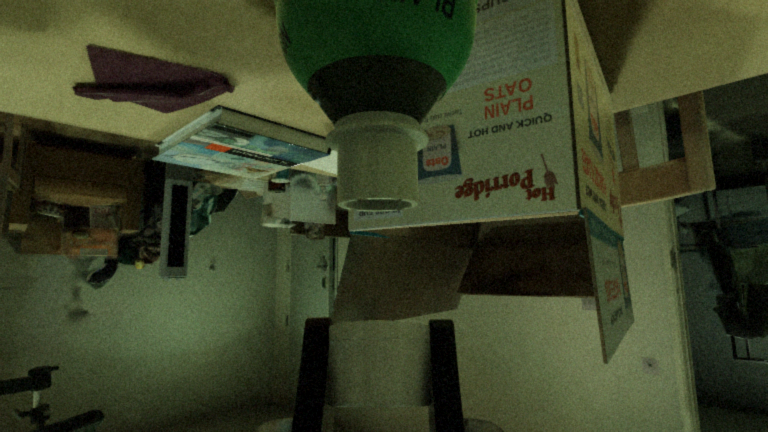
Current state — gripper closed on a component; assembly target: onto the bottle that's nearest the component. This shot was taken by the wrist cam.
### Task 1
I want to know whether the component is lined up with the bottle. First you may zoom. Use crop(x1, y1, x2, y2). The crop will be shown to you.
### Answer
crop(250, 120, 550, 420)
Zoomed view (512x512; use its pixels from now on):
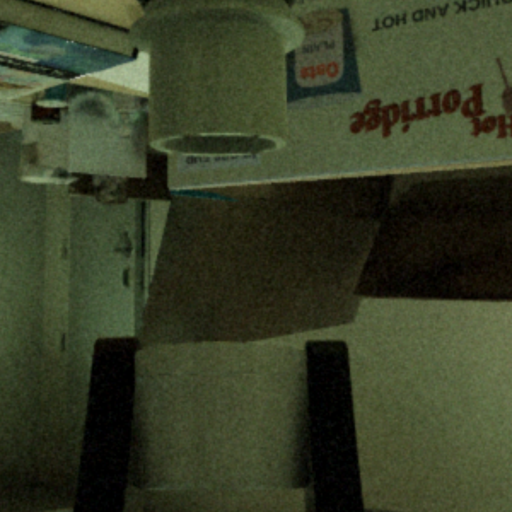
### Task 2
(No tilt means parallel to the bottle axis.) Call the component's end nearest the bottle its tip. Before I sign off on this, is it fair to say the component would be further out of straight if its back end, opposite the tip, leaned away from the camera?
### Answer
No
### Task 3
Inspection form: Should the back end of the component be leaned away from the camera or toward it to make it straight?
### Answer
The back end should be leaned 16° away from the camera.
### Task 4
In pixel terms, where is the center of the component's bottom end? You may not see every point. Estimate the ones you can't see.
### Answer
[221, 355]
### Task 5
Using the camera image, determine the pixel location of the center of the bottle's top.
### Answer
[218, 145]
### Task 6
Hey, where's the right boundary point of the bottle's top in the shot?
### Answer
[288, 145]
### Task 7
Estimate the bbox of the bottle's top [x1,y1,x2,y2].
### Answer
[150, 133, 287, 156]
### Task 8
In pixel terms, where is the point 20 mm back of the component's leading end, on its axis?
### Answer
[221, 482]
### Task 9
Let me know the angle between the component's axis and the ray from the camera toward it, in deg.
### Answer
82°
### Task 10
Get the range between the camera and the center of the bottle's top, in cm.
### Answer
12.5 cm
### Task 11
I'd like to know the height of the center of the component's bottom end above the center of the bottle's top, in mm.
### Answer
37.2 mm
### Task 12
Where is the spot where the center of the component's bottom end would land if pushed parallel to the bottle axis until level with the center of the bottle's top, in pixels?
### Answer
[219, 145]
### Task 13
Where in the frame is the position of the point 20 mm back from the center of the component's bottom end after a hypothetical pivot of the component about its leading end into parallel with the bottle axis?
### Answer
[222, 476]
